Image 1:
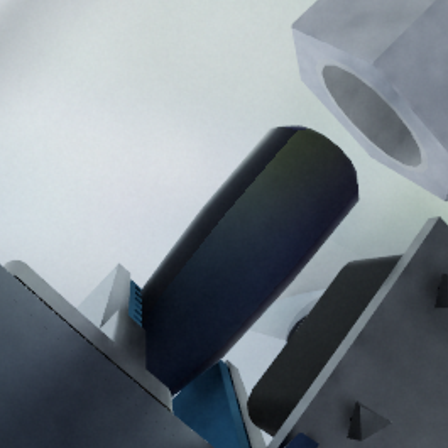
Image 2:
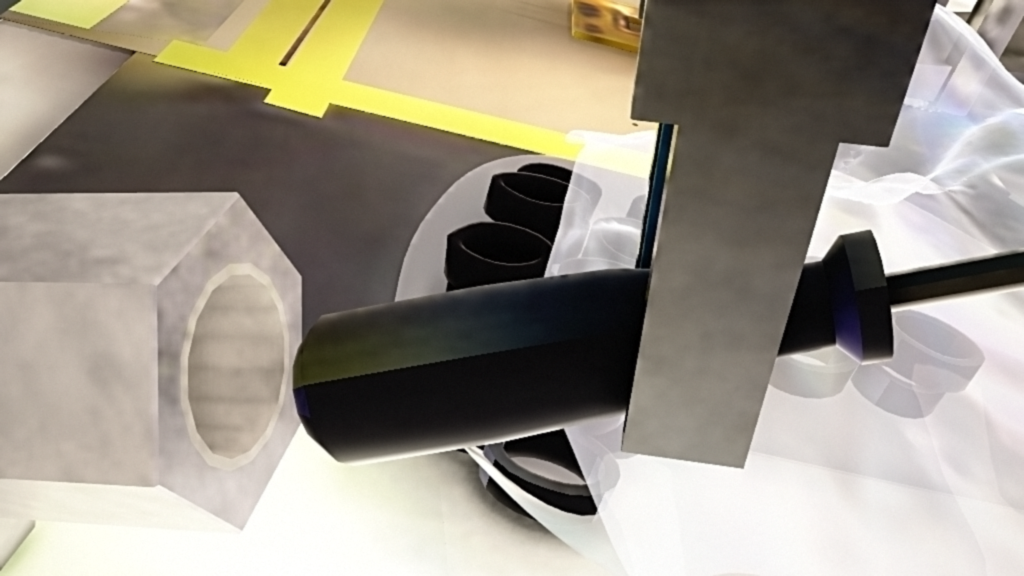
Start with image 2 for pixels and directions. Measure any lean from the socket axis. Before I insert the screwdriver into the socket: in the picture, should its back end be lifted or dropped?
Dropped

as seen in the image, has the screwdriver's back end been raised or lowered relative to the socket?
it's been raised.

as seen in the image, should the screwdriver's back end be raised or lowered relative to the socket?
it should be lowered.

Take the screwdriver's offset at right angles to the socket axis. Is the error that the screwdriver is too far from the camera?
Yes

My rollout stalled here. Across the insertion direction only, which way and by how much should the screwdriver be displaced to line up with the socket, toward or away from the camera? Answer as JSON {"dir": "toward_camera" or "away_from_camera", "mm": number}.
{"dir": "toward_camera", "mm": 2.8}

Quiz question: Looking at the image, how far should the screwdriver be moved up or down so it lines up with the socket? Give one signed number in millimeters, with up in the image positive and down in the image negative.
+4.0 mm

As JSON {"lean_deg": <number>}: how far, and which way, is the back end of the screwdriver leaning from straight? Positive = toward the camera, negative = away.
{"lean_deg": 7.5}

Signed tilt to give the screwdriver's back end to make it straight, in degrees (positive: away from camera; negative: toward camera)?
+7.5°
